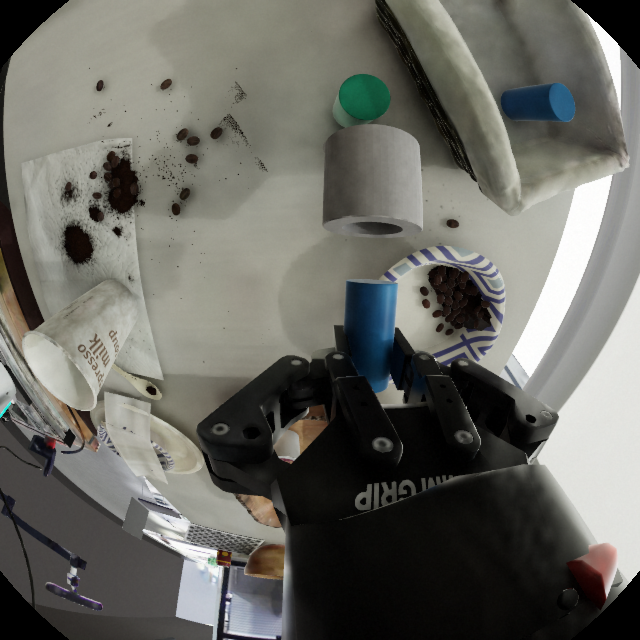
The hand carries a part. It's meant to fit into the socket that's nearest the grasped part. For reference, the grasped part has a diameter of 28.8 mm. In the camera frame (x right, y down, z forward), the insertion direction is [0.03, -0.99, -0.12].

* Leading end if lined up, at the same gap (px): (371, 281)
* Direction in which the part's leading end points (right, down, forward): [0.03, -0.97, -0.23]
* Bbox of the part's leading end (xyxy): [345, 278, 398, 284]
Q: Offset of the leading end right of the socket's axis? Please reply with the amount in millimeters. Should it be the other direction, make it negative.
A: 0.4
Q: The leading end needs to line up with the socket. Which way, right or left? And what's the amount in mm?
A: Left, 0.4 mm
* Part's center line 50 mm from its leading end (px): (366, 367)
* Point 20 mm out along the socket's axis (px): (371, 265)
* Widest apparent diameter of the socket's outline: 60 px
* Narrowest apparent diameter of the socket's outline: 13 px
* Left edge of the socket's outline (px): (342, 228)
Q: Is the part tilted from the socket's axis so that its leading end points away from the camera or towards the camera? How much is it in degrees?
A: Towards, 6 degrees
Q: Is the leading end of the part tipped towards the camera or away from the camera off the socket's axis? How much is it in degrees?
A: Towards, 6 degrees
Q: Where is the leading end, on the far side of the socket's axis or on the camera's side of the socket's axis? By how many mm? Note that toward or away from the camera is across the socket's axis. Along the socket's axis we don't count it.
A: Hard to tell from this view: probably between 6.0 mm to the camera's side and 5.0 mm to the far side. A closer look or another angle would help.
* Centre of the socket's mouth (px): (372, 228)
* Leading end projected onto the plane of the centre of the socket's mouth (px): (373, 230)
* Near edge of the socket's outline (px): (372, 221)
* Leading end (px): (372, 281)
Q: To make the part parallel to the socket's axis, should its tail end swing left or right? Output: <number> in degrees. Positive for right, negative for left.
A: 1
